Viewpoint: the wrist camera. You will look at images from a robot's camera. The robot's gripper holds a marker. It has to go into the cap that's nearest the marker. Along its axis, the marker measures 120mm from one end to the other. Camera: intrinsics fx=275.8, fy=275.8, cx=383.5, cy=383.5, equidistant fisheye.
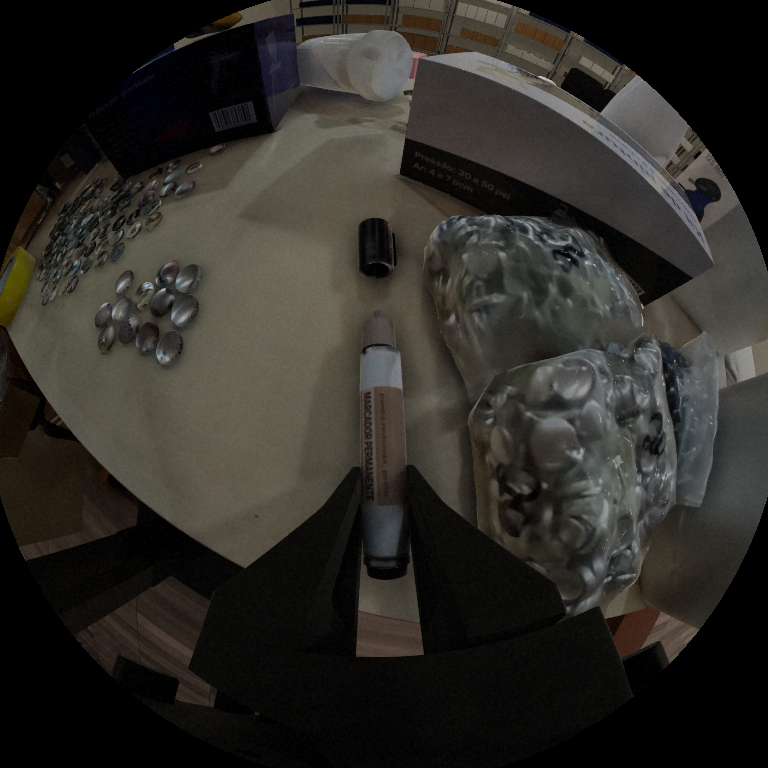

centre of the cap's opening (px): (376, 269)
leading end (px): (377, 310)
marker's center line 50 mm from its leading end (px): (380, 408)
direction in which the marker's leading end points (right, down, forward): [-0.03, -0.94, 0.35]
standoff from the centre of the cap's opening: 26 mm
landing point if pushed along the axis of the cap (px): (376, 267)
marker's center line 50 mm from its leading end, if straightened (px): (381, 411)
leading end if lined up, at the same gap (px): (377, 312)
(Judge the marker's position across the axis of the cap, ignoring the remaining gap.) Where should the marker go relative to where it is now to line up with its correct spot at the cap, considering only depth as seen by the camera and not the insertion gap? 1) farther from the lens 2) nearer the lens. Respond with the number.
1
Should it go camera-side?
No.
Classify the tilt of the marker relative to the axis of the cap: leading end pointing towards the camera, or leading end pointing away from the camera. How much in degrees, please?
away, 10°
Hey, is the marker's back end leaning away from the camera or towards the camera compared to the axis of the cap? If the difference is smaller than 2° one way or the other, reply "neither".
towards
